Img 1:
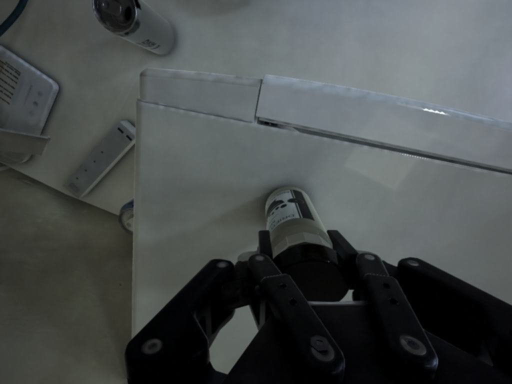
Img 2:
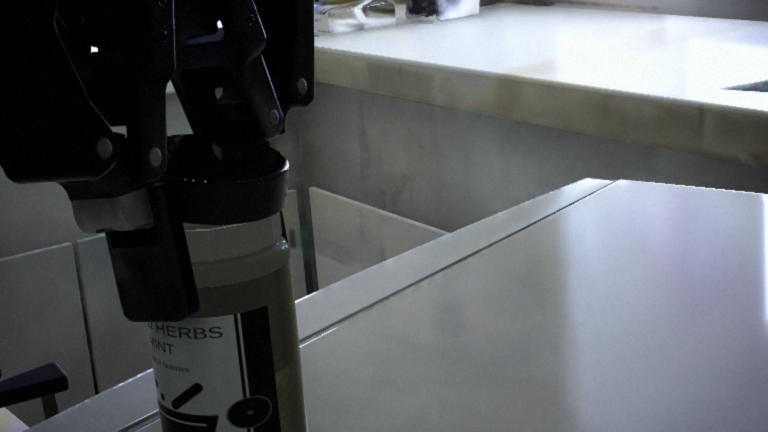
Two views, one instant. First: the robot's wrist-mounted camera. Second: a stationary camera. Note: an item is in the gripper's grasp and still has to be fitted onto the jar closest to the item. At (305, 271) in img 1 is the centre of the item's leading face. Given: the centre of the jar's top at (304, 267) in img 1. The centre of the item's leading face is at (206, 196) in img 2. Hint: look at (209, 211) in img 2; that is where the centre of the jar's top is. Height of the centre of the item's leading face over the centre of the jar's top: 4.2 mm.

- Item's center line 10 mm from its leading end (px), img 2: (208, 162)
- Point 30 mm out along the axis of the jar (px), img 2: (197, 105)
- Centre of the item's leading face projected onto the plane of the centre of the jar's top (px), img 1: (304, 266)
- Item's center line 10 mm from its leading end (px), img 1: (308, 286)

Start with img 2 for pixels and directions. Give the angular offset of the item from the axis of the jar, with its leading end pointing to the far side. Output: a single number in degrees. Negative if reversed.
6
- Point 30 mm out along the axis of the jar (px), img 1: (315, 307)

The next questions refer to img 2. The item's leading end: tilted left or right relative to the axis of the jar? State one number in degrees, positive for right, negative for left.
-9
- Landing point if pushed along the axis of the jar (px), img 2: (208, 211)
